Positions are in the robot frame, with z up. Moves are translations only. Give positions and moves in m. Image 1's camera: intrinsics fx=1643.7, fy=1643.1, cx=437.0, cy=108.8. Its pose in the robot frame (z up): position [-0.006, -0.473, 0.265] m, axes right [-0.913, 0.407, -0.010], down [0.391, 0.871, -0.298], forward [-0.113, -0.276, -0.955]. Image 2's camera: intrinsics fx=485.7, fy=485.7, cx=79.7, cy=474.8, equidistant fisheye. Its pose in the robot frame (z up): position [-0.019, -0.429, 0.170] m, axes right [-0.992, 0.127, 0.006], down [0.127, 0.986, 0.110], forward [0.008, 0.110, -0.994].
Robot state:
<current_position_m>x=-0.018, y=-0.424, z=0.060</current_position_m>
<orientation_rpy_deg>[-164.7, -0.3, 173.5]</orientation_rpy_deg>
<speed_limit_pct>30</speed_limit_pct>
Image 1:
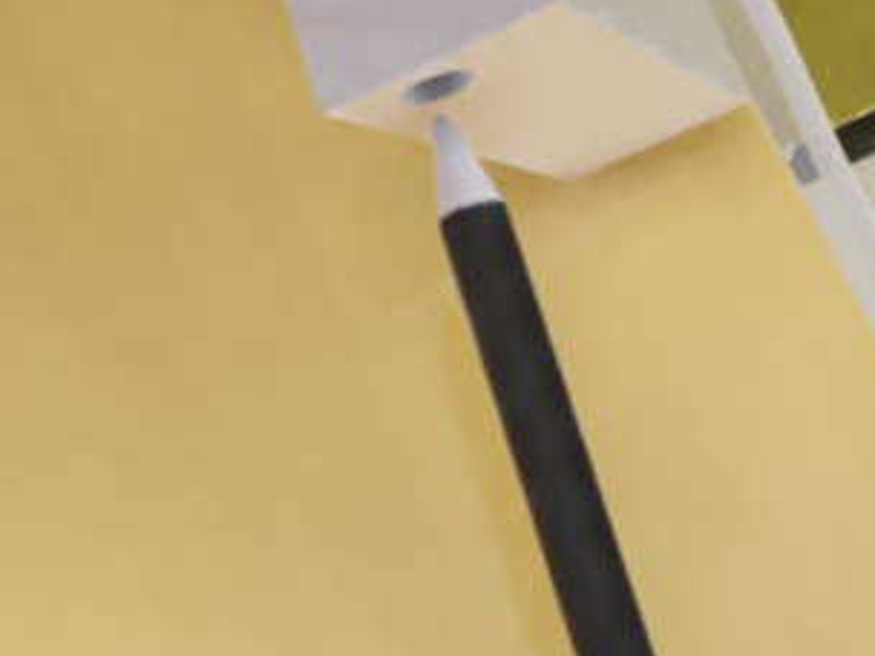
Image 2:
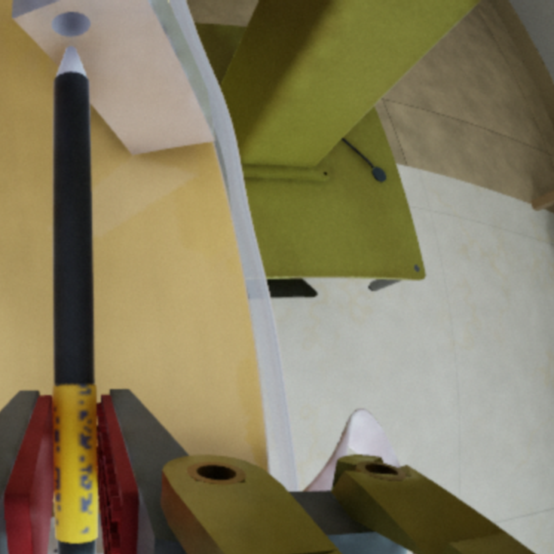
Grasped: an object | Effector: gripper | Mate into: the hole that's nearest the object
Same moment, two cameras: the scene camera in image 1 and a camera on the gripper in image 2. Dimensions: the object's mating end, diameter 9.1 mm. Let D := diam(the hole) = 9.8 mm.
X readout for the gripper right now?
-0.018
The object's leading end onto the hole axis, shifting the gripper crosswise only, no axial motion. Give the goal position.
x=-0.018, y=-0.424, z=0.068
